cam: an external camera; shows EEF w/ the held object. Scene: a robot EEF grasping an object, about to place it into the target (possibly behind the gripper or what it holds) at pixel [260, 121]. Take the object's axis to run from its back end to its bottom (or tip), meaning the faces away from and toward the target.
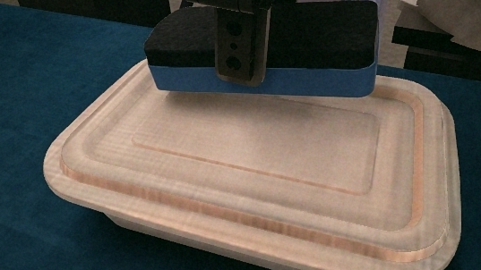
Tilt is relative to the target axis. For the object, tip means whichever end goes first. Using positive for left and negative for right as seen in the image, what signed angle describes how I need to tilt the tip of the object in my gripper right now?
7.2°

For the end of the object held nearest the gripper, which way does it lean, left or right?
left

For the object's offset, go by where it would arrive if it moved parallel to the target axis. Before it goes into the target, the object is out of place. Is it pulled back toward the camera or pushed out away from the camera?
Pushed out

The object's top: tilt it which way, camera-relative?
Toward the camera.

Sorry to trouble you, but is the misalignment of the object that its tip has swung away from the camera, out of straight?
No

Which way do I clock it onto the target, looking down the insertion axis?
Clockwise

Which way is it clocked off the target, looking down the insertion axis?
Counterclockwise

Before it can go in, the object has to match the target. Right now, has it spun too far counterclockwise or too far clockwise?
counterclockwise

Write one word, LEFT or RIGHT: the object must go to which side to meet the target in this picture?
LEFT

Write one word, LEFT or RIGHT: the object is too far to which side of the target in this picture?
RIGHT
